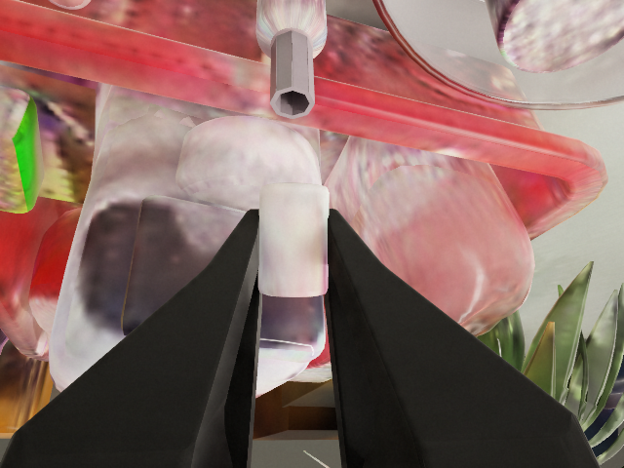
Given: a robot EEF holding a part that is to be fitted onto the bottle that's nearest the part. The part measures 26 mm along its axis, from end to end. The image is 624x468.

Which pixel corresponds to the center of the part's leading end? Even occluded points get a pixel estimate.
[294, 186]
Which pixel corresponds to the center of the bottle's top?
[292, 103]
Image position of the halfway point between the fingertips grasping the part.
[292, 227]
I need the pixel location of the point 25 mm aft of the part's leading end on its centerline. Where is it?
[292, 290]
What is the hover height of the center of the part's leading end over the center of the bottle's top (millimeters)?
31.9 mm
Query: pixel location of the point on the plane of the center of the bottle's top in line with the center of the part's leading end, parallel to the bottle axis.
[293, 90]
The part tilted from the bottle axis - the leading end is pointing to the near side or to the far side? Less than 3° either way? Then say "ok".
near side
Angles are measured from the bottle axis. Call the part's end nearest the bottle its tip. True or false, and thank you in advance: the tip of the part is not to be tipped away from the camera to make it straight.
False
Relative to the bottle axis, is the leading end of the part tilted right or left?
right
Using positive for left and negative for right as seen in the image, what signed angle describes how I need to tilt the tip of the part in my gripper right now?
2°
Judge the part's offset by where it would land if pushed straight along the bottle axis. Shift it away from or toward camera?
Away
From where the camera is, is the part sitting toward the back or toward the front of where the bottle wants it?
front
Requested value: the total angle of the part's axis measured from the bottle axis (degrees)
27°
